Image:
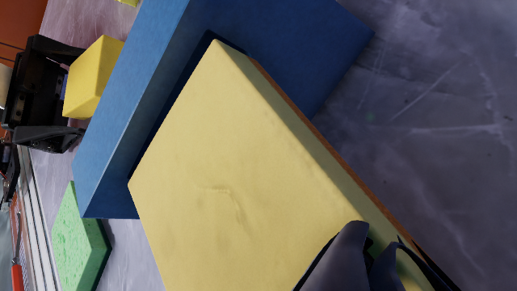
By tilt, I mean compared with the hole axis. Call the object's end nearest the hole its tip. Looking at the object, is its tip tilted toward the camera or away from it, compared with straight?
toward
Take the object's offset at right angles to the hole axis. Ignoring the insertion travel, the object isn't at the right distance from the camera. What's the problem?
It's too close to the camera.
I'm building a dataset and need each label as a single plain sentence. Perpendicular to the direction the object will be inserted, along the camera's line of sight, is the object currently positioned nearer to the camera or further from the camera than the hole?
It is positioned nearer to the camera.
